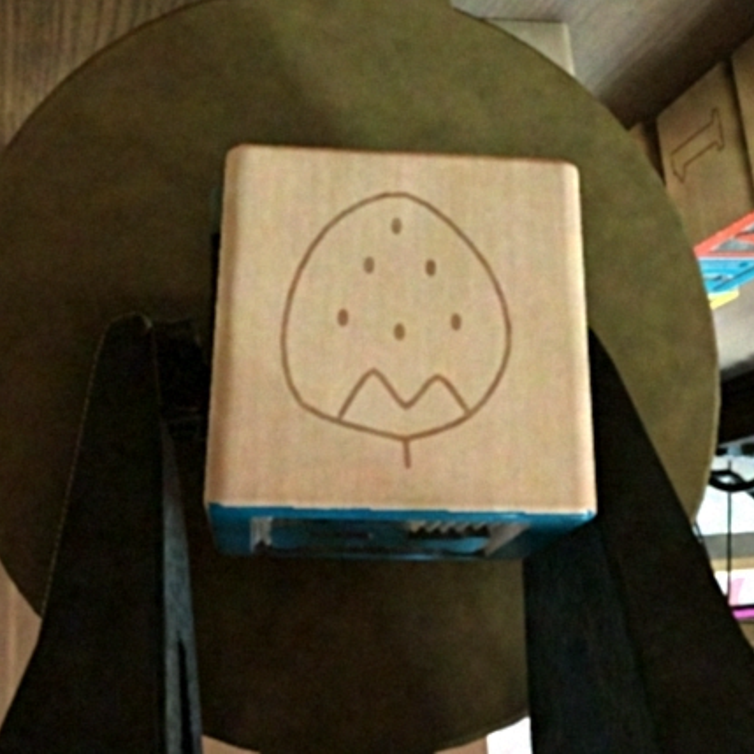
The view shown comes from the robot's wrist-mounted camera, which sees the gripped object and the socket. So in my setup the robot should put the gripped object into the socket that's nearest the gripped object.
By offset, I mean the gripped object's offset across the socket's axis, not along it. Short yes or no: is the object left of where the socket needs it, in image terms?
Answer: Yes
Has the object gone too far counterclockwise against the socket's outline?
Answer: No
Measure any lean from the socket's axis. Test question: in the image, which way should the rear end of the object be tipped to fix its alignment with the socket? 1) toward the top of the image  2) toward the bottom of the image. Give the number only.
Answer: 2
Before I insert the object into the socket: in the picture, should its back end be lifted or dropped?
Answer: Dropped
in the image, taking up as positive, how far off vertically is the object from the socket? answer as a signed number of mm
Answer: -10.7 mm
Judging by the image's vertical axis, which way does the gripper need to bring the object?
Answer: Up
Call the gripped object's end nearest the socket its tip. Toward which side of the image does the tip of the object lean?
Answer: Right
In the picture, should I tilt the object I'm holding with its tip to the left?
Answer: Yes
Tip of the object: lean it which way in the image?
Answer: Left
